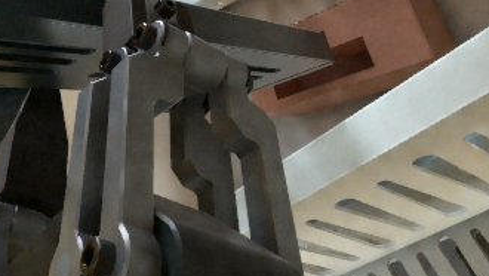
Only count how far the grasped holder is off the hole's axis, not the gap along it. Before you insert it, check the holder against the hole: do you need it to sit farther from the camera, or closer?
Closer

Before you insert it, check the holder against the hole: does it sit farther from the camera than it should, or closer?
Farther

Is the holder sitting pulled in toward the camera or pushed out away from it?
Pushed out away from the camera, 2.9 mm.
